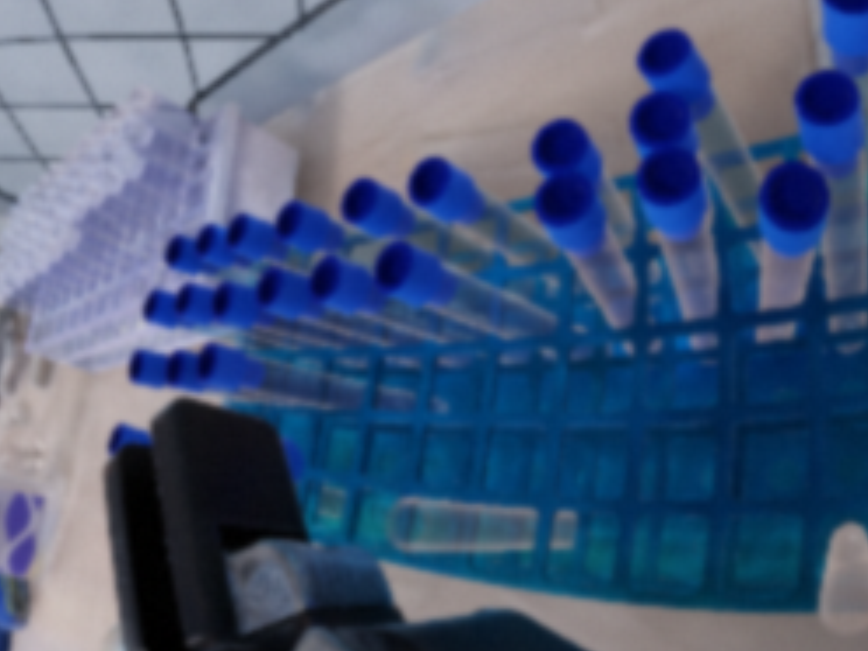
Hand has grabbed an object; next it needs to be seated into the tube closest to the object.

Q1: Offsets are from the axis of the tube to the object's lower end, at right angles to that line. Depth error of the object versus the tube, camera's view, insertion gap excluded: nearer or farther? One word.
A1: farther
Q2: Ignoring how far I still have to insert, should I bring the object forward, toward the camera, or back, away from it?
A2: I should bring it forward.
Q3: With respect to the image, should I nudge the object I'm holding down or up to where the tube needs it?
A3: down
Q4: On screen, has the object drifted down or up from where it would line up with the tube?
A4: Up
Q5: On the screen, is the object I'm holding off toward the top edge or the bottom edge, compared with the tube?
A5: top
